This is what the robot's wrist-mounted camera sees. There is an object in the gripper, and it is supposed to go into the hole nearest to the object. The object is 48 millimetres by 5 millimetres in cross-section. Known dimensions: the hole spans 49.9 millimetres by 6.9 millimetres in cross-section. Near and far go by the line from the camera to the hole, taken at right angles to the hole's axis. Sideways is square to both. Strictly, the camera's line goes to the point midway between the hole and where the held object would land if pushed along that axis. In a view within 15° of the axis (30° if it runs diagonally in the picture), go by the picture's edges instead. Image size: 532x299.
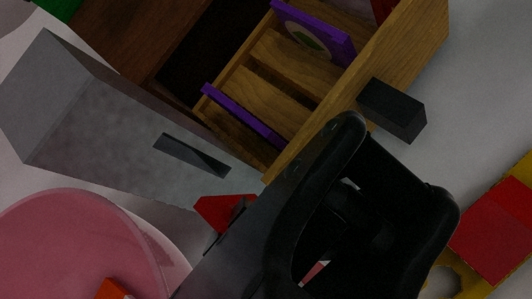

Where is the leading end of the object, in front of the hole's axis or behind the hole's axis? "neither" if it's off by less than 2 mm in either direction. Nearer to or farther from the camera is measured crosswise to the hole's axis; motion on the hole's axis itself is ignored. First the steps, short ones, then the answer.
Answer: Leading end at (227, 199), hole at (197, 158)
Gap along the axis ≈ 22.4 mm
Pushed straight in, it lands at (194, 167)
Its miss has a component of 4.0 px away from the viewer
Scale that way ≈ 1.47 px/mm
Offset = 4.0 / 1.47 = 2.7 mm
Answer: behind

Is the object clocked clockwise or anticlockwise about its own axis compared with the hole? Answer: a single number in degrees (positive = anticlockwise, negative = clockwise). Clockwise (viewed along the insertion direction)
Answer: +7

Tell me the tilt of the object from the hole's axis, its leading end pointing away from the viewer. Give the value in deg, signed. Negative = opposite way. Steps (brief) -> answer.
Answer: If it were straight, the object would be seen about 60° from end-on
It's seen about 72° from end-on
Its rear end leans 72 - 60 = 12° away from the viewer, so its leading end points toward the viewer
Answer: -12
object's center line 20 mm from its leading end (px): (264, 234)
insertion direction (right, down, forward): [-0.67, -0.53, 0.52]
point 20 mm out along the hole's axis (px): (227, 186)
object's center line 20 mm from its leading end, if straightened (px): (262, 232)
